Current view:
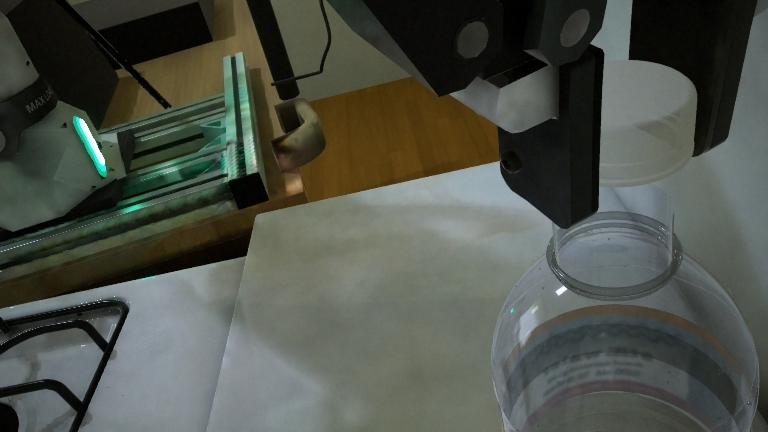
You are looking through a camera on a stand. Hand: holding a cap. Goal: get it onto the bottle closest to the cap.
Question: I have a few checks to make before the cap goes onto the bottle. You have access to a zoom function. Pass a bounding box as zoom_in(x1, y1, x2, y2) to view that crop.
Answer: zoom_in(488, 30, 768, 310)
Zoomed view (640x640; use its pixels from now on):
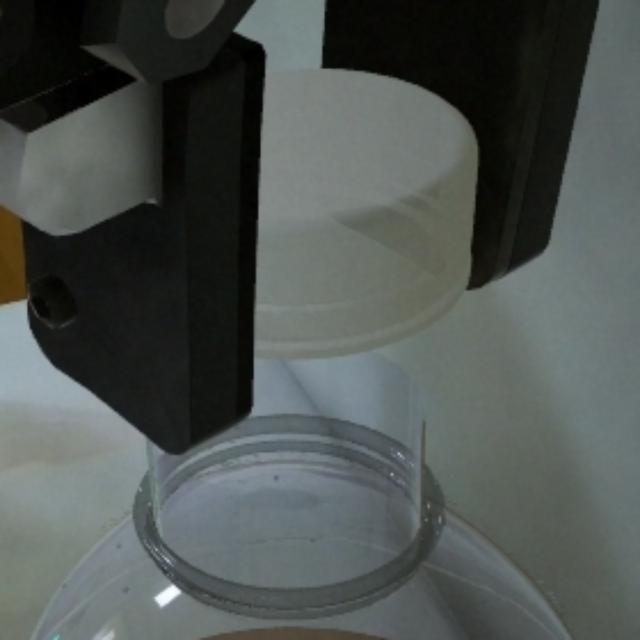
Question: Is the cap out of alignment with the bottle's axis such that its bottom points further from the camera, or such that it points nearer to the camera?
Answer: Further
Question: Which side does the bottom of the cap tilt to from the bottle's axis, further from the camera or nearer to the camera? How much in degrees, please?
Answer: 2° further
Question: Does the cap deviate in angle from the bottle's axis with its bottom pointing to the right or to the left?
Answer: Left
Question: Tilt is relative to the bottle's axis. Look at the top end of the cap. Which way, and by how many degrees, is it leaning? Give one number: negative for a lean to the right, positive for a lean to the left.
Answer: -3°
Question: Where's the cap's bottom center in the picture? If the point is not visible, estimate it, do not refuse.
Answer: [290, 264]
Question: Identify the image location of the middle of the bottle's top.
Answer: [282, 496]
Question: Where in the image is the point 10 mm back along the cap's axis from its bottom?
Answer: [293, 163]
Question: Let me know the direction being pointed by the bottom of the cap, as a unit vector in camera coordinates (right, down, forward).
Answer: [0.19, 0.78, 0.60]
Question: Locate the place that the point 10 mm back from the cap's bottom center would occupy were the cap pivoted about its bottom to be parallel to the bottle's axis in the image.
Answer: [286, 161]
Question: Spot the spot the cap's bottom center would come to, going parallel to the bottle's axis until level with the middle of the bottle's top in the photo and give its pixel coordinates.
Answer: [297, 489]
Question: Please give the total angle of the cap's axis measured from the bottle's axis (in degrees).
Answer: 4
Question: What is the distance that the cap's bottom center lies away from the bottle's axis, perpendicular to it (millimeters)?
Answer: 1.7
